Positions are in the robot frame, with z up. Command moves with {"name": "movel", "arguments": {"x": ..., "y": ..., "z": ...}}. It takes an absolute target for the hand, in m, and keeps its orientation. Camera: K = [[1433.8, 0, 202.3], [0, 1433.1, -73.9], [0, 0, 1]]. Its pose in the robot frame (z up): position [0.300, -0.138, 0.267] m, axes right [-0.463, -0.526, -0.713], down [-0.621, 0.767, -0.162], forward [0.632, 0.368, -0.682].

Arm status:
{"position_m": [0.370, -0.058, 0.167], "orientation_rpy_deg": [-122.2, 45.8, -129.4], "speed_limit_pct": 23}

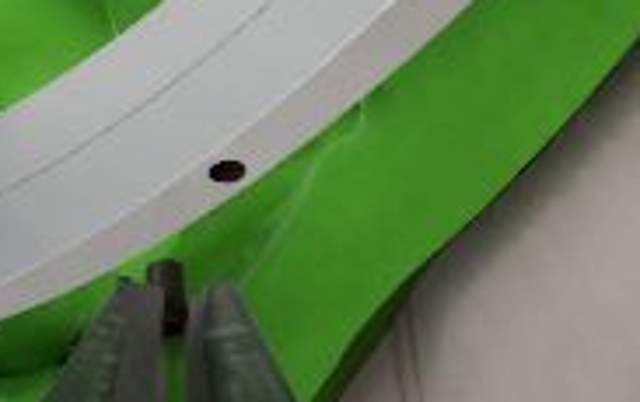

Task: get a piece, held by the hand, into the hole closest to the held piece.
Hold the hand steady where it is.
{"name": "movel", "arguments": {"x": 0.370, "y": -0.058, "z": 0.167}}
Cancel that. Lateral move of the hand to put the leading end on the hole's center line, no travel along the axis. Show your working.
Now at [0.370, -0.058, 0.167]
Move by [-0.003, -0.003, -0.007]
x: 0.370 - 0.003 = 0.367
y: -0.058 - 0.003 = -0.061
z: 0.167 - 0.007 = 0.160
Answer: {"name": "movel", "arguments": {"x": 0.367, "y": -0.061, "z": 0.160}}
